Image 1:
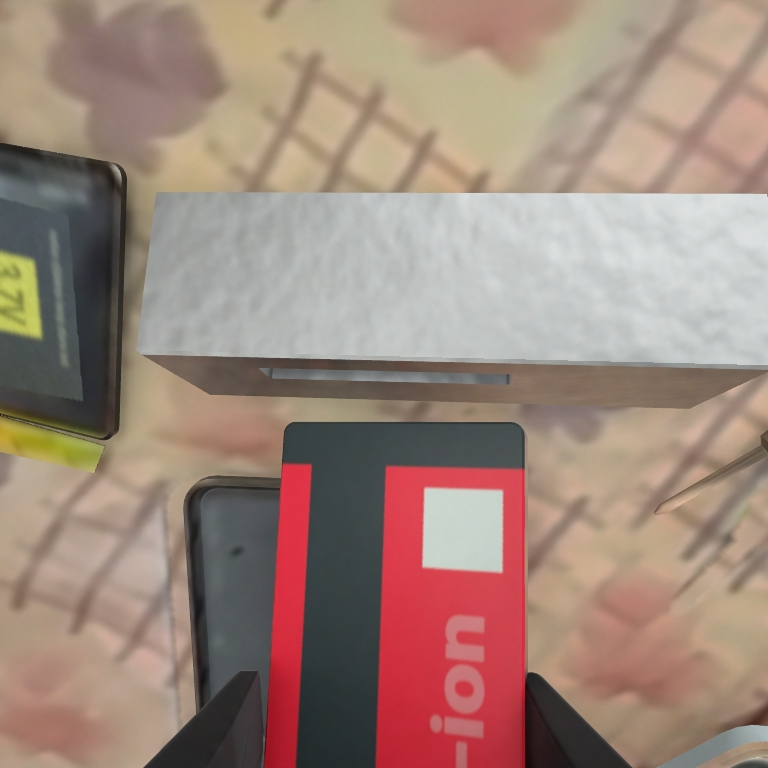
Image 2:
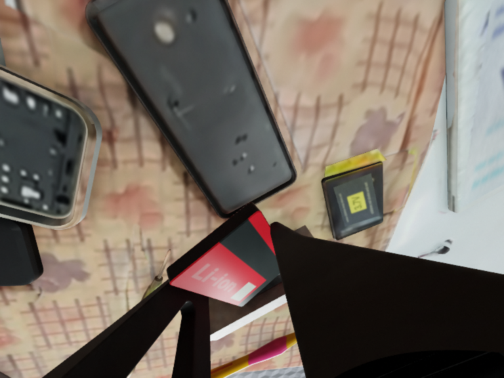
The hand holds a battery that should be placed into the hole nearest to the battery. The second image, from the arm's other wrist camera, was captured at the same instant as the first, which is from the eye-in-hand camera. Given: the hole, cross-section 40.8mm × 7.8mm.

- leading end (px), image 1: (402, 423)
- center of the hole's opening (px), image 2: (271, 279)

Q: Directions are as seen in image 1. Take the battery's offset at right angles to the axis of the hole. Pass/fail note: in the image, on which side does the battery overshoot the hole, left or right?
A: Right

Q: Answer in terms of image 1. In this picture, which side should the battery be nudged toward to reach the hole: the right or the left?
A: It should be nudged toward the left.
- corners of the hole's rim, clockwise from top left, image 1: (257, 367), (514, 374), (509, 384), (269, 378)
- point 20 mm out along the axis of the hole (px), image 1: (380, 499)
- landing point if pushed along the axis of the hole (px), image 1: (404, 376)
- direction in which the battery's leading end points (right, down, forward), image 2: [0.34, 0.59, 0.74]
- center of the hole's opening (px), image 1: (385, 376)

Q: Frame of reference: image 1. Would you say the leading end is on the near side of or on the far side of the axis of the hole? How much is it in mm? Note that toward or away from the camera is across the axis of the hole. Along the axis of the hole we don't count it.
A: 0.8 mm to the near side
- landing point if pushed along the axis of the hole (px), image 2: (268, 282)
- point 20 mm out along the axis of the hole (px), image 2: (263, 272)
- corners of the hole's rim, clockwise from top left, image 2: (241, 288), (296, 258), (303, 269), (246, 301)

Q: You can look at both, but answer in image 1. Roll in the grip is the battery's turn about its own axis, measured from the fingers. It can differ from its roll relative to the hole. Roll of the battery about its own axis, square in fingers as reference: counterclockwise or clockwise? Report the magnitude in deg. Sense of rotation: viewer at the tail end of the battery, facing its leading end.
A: 17° counterclockwise

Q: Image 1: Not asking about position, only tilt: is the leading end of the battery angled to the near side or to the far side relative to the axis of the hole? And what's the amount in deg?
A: 2° to the near side

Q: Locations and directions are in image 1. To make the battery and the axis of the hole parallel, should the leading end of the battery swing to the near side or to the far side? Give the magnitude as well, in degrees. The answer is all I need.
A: 2° to the far side
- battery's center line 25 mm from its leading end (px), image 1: (397, 585)

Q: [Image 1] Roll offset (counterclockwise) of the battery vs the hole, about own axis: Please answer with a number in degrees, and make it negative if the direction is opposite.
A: 12

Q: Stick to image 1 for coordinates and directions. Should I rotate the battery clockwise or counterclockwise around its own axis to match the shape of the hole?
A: clockwise

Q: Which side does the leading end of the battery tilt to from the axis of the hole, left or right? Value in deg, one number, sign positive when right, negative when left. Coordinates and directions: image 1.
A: -1
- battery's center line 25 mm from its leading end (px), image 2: (250, 269)
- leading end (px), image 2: (264, 280)
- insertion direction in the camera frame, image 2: [0.32, 0.56, 0.76]
